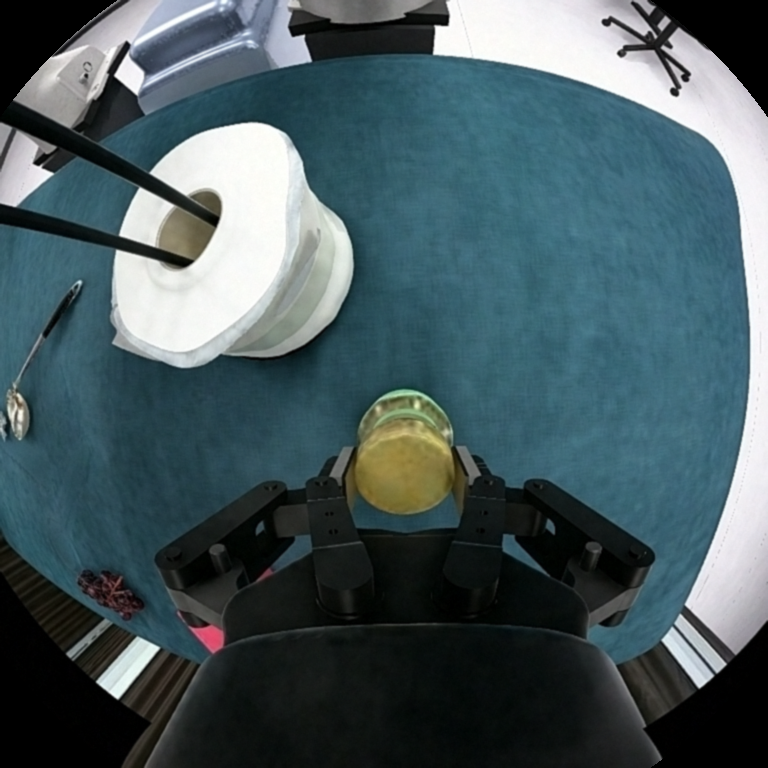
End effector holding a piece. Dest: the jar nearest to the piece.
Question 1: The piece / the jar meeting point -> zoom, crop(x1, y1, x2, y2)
crop(320, 380, 460, 520)
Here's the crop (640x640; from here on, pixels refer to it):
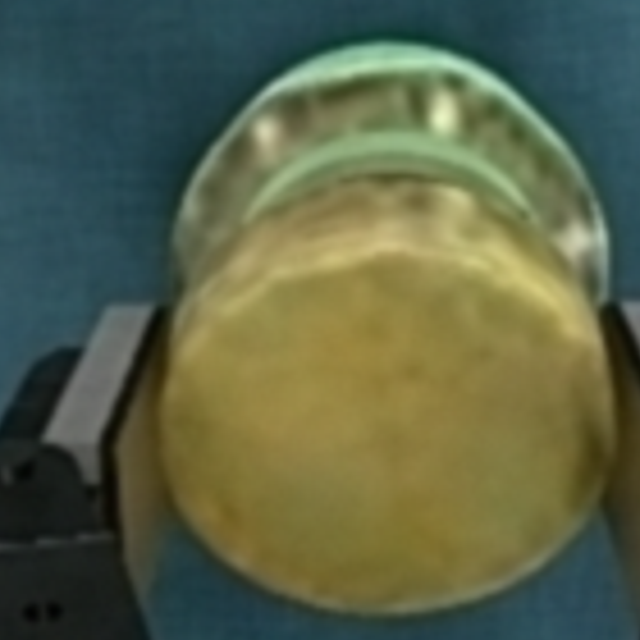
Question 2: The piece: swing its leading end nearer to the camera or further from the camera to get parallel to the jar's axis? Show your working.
Leading end at (386, 369)
10 mm back along its center line: (386, 423)
If it were straight, that would be at (386, 401)
The difference has a component of 23.5 px further from the camera
At about 9.0 px/mm, that's 23.5 / 9.0 = 2.6 mm
Its back end leans asin(2.6 / 10) = 15° that way, so its leading end points nearer to the camera
Answer: further
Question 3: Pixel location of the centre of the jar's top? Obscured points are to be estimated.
(390, 322)
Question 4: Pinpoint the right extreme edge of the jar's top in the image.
(566, 318)
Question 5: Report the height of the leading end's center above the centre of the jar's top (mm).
17.0
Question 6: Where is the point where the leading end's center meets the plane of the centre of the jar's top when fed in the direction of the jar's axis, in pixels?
(385, 322)
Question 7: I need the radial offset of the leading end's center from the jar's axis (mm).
0.6
